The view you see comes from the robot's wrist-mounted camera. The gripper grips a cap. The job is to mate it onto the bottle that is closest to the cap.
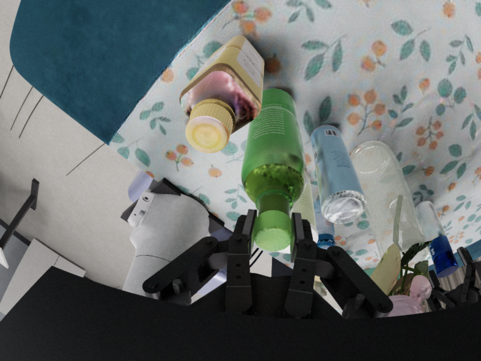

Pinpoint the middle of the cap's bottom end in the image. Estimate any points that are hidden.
(273, 223)
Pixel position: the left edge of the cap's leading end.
(255, 223)
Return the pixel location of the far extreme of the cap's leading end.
(273, 235)
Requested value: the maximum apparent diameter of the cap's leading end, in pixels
36
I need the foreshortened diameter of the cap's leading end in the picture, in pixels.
26
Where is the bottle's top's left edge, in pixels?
(257, 220)
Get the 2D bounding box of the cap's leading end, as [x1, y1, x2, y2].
[255, 210, 291, 235]
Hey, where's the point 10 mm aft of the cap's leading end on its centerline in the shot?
(273, 232)
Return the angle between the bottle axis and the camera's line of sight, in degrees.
52
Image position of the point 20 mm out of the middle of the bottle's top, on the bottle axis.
(273, 241)
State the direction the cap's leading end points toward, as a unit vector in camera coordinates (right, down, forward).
[0.11, -0.58, 0.81]
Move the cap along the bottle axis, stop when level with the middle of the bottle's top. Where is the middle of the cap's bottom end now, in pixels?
(273, 220)
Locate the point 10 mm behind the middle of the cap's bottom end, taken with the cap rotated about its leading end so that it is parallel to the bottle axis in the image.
(273, 233)
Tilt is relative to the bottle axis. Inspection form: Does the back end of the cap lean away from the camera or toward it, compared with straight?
The back end leans 7° toward the camera.
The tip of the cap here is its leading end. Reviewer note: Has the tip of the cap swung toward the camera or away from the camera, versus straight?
The tip has swung 7° away from the camera.
